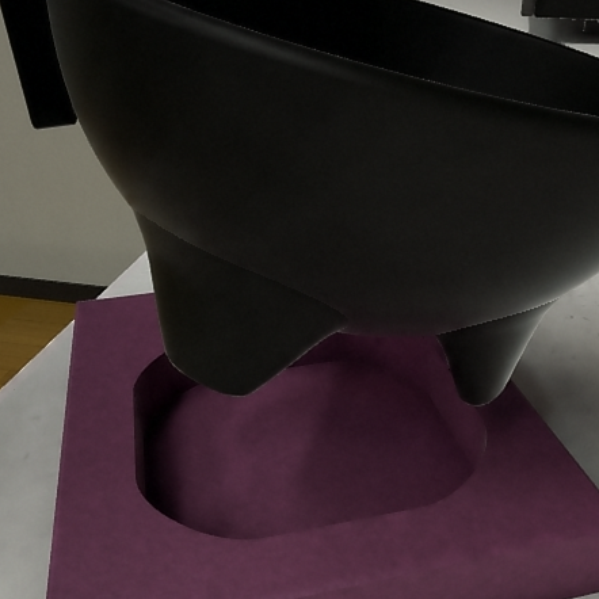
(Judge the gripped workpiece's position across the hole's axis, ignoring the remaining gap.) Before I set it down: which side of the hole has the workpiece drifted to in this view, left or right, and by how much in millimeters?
Right, 5 millimeters
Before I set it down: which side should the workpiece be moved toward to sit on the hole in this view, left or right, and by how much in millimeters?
Left, 5 millimeters
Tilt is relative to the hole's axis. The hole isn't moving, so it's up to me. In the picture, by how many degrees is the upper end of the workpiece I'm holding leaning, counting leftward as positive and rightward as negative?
-14°
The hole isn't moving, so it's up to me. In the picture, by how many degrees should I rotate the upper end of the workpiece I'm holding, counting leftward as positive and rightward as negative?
14°
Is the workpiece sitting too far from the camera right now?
No
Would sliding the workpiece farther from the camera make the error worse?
No
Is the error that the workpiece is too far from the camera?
No
